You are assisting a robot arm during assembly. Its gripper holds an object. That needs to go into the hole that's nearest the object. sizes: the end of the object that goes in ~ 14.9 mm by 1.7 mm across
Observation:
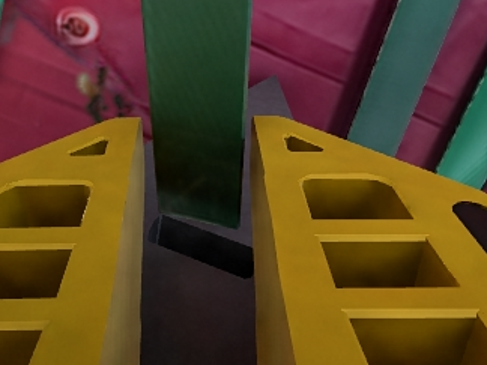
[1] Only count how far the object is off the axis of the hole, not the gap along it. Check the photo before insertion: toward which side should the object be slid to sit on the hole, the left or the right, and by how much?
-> The right, 1.6 mm
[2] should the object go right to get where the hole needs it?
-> yes
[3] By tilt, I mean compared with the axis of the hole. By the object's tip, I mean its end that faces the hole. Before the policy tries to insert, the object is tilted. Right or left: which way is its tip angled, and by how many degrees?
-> Right, 9 degrees
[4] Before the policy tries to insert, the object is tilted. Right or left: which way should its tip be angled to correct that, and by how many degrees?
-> Left, 9 degrees
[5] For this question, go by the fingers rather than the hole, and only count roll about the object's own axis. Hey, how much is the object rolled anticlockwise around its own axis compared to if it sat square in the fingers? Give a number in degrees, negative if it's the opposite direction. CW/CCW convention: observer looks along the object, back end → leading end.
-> -20
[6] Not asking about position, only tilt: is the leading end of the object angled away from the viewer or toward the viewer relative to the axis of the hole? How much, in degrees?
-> 8 degrees away
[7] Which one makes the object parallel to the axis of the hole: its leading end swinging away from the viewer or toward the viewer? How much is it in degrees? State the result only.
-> 8 degrees toward
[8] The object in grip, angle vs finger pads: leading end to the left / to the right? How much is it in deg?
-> 2 degrees right
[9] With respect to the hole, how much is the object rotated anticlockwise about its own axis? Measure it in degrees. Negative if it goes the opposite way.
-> 0
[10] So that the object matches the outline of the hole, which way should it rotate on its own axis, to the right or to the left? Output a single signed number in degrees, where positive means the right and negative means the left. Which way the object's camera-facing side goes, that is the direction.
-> 0
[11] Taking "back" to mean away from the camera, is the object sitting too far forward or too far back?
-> too far forward
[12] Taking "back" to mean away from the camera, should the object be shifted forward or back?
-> back
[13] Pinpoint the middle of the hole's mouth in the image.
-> (203, 245)
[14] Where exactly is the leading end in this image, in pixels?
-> (198, 219)
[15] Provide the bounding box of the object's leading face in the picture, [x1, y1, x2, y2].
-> [157, 204, 241, 235]
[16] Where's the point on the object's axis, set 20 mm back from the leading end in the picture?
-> (193, 130)
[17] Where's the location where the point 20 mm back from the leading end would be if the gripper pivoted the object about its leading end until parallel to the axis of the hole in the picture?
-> (216, 120)
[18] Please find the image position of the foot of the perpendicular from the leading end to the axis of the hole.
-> (212, 196)
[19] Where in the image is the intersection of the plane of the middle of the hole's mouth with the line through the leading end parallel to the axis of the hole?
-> (189, 270)
